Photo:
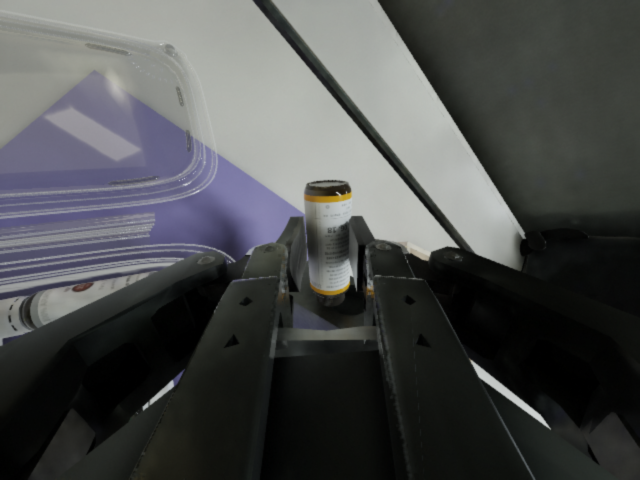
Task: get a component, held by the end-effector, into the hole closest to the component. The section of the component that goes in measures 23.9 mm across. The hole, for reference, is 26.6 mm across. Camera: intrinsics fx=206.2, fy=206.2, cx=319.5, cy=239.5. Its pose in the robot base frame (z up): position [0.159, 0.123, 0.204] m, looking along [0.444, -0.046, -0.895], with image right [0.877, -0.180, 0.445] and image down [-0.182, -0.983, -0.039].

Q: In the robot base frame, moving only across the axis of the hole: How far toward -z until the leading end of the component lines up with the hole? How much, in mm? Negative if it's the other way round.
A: -5.2
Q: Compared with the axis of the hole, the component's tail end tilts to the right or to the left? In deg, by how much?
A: 0 degrees
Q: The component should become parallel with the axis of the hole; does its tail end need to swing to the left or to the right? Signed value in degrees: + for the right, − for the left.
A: 0
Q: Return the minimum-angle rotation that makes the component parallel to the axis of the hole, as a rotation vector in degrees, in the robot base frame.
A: [5, -1, 3]
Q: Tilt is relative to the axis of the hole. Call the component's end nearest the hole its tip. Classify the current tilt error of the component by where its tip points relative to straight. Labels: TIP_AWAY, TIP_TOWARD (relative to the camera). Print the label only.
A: TIP_TOWARD
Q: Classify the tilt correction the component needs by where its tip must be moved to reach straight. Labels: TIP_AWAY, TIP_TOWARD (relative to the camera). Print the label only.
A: TIP_AWAY
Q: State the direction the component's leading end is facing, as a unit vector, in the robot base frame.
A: [0.05, -0.92, -0.38]
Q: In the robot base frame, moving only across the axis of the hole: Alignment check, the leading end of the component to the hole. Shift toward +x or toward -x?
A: +x
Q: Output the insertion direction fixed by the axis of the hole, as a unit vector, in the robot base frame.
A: [0.10, -0.89, -0.45]
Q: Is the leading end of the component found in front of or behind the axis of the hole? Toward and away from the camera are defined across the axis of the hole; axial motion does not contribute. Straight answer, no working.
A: In front
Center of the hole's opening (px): (348, 298)
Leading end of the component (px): (330, 296)
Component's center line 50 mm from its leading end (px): (328, 221)
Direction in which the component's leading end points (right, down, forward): [0.04, 0.91, 0.41]
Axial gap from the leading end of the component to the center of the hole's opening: 3.0 mm
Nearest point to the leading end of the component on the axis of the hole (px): (349, 295)
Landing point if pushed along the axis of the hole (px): (330, 299)
